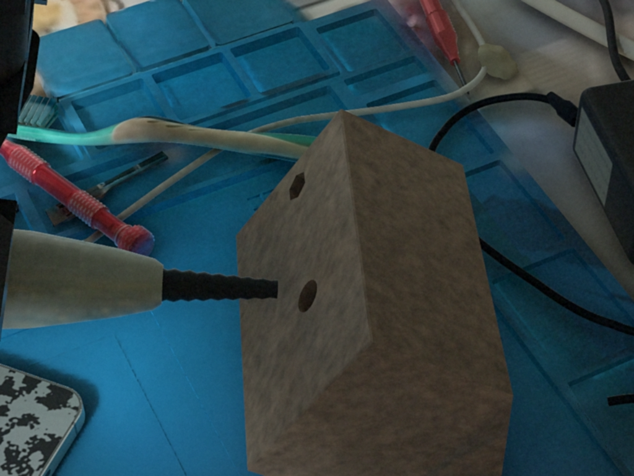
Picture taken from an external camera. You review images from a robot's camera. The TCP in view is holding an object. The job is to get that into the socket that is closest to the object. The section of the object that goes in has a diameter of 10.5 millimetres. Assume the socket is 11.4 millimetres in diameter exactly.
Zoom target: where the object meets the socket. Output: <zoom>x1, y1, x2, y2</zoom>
<zoom>150, 190, 350, 390</zoom>
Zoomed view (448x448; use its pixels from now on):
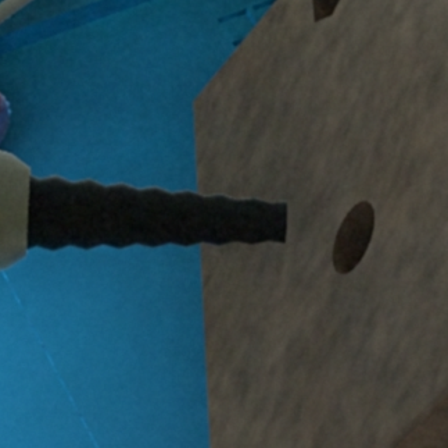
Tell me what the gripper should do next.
Tilt the object's tail end 18.8° toward the top of the picture and 21.1° to the near side, pivoting on its leading end. Shift the object 1 mm toward the top of the picture and 9 mm to the near side. Then guide it straight in.
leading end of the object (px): (285, 222)
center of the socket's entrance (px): (353, 237)
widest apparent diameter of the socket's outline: 78 px
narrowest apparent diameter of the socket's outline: 34 px
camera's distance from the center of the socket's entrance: 46.8 cm
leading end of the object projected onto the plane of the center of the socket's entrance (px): (326, 238)
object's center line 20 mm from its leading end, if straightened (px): (169, 177)
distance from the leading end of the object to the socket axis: 9 mm
